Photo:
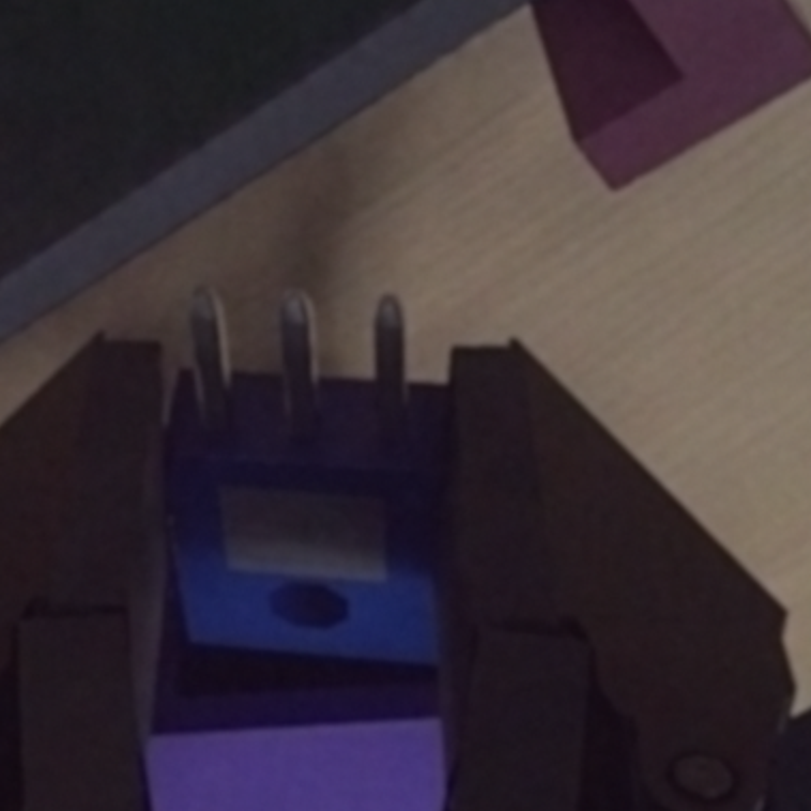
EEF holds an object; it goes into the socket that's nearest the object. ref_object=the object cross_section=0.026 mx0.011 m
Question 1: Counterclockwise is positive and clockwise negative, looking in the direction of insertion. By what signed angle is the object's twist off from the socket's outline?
-12°

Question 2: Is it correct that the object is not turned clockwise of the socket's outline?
No

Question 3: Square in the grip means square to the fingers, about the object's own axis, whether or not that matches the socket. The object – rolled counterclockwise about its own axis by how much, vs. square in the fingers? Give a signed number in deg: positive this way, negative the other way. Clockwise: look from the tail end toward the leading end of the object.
-6

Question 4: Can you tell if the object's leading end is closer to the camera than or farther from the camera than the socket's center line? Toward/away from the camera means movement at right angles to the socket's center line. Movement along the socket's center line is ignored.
farther

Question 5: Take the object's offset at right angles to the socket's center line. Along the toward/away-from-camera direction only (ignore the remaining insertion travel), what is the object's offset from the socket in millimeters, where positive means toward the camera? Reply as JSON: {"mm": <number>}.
{"mm": -1.9}

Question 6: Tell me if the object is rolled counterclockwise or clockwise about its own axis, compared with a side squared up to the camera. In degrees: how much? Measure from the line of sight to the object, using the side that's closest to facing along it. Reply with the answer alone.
clockwise, 10°

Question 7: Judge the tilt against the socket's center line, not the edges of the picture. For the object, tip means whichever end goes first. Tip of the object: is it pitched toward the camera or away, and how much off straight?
Away, 8°

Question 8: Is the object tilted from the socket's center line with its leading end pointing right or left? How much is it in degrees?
right, 1°

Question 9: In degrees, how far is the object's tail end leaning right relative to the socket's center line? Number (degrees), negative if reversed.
-1

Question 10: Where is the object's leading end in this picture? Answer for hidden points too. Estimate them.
(318, 611)

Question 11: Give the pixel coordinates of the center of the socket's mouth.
(317, 631)

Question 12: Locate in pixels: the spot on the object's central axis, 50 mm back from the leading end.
(296, 283)

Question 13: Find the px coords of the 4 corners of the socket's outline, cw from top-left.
(169, 586), (456, 566), (477, 679), (173, 698)

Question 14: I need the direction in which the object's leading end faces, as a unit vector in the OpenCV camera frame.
[0.15, 0.62, 0.77]

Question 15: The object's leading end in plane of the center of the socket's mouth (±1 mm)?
yes

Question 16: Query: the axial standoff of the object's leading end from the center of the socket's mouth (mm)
1.0 mm

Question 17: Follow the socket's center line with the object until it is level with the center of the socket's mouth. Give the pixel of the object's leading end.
(318, 617)

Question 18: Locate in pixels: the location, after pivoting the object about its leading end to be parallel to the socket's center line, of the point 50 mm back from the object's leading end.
(304, 228)
